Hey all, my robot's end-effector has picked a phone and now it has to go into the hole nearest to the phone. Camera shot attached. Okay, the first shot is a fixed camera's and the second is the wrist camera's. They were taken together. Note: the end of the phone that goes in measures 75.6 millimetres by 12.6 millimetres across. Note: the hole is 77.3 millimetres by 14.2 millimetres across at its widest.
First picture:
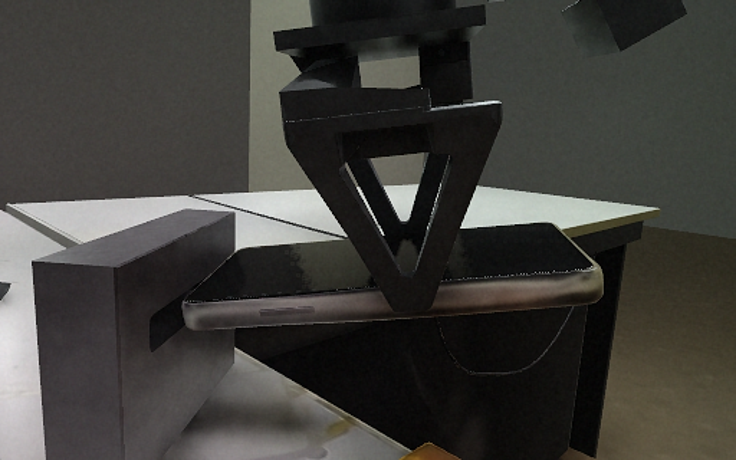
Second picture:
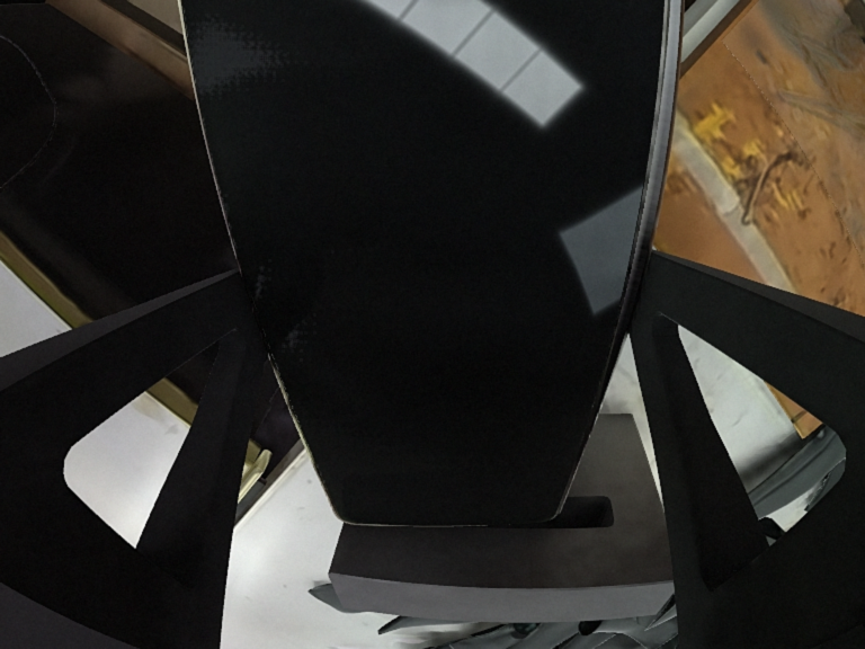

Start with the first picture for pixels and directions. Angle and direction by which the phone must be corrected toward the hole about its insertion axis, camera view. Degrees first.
5.0° clockwise

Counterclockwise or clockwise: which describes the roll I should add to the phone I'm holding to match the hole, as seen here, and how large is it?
Clockwise, 5.0°.

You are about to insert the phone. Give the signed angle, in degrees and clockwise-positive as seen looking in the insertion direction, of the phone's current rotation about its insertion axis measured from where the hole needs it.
-5.0°

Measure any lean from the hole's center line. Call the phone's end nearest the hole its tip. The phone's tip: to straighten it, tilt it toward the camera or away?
Toward, by 3.7°.

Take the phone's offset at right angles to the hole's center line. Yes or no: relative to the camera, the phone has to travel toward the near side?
Yes

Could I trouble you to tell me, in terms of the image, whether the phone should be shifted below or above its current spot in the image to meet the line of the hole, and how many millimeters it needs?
Below, 8 mm

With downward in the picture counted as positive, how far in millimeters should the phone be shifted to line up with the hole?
+8 mm

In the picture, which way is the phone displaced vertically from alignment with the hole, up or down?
Up

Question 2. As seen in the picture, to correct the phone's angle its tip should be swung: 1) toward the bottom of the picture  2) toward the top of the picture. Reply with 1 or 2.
2

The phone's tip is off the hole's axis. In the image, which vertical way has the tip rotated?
Down
